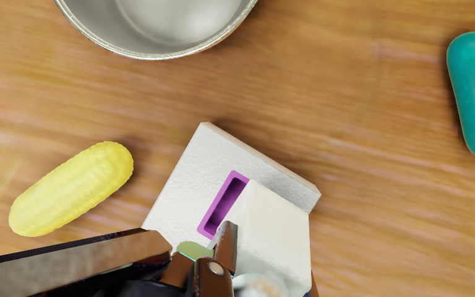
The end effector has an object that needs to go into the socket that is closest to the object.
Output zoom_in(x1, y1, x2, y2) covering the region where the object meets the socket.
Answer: zoom_in(160, 67, 390, 297)
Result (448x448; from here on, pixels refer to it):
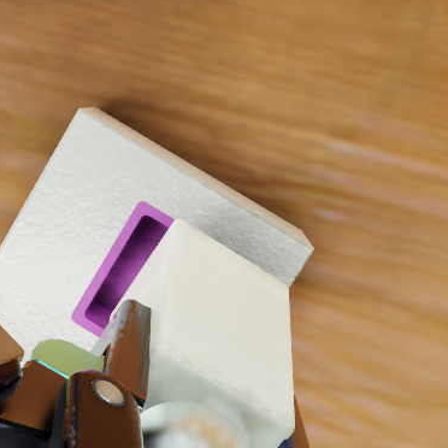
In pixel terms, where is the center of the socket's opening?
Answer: [165, 297]
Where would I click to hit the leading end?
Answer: [197, 302]
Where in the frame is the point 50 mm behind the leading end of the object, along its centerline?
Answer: [187, 421]
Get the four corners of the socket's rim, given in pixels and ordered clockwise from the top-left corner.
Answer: [144, 212], [252, 277], [187, 380], [82, 316]
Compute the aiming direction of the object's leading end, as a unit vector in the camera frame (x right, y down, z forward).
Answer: [0.11, -0.24, 0.96]
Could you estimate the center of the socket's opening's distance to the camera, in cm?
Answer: 19.3 cm
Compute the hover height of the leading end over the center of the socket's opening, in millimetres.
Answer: 16.1 mm
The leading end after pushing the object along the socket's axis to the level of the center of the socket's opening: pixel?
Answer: [198, 285]
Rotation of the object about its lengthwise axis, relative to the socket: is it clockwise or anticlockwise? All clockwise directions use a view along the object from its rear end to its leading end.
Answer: clockwise
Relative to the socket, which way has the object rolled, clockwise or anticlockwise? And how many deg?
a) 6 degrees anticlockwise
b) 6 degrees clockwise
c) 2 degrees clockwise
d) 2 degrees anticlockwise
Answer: c
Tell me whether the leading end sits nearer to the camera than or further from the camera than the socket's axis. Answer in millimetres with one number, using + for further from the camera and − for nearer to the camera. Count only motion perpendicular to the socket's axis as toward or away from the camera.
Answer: -5.3
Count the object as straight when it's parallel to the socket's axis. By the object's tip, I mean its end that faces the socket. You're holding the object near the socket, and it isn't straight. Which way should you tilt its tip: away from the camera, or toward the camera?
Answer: away
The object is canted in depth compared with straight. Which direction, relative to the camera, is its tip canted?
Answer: Toward the camera
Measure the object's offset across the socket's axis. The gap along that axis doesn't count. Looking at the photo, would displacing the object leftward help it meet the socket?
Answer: Yes
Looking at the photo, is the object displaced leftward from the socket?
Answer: No
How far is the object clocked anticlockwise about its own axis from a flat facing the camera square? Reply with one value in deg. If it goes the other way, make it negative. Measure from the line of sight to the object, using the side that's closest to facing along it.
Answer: -28
